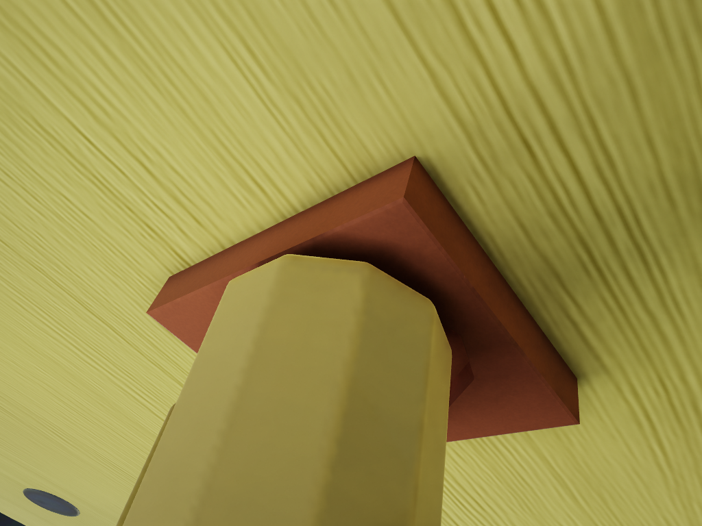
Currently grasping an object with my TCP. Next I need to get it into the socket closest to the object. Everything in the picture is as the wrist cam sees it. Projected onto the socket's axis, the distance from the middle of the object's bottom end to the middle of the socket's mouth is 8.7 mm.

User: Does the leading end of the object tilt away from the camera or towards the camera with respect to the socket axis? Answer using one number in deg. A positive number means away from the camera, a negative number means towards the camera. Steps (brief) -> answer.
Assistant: If it were straight, the object would be seen about 54° from end-on
It's seen about 55° from end-on
Its tail end leans 55 - 54 = 1° away from the camera, so its leading end points towards the camera
Answer: -1
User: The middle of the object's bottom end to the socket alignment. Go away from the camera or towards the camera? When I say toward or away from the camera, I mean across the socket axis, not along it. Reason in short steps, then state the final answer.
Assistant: Leading end at [335, 329], socket at [367, 359]
Gap along the axis ≈ 8.7 mm
Pushed straight in, it lands at [341, 311]
Its miss has a component of 38.9 px towards the camera
Scale that way ≈ 1.58 px/mm
Offset = 38.9 / 1.58 = 24.6 mm
Answer: away
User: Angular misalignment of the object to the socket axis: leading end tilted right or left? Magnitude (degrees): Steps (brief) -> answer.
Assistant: Leading end at [335, 329]
50 mm back along its center line: [301, 468]
If it were straight, that would be at [291, 464]
The difference has a component of 10.9 px right
At about 3.46 px/mm, that's 10.9 / 3.46 = 3.2 mm
Its tail end leans asin(3.2 / 50) = 4° that way, so its leading end points left
Answer: left, 4°
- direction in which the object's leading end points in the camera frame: [0.18, -0.72, 0.67]
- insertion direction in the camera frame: [0.23, -0.69, 0.69]
